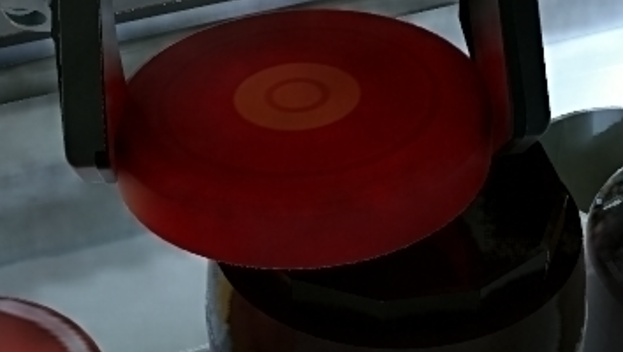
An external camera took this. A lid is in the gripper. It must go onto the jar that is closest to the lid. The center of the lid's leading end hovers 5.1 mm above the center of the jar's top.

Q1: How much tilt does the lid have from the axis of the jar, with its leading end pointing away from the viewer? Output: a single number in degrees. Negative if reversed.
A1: -1.1
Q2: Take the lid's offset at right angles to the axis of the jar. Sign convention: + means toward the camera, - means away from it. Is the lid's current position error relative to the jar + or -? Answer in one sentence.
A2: The error is -.
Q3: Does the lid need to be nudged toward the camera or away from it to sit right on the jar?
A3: Toward it
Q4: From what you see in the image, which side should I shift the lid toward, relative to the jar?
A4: The right
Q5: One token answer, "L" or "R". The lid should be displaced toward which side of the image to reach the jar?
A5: R
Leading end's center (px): x=300, y=149
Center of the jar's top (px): x=392, y=185
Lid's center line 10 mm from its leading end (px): x=297, y=100
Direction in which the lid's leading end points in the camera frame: [0.09, 0.81, 0.58]
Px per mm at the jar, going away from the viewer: 3.6
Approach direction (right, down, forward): [0.06, 0.80, 0.60]
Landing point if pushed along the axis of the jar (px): x=301, y=173
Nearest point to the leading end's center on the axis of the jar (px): x=393, y=160
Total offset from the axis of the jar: 16.0 mm
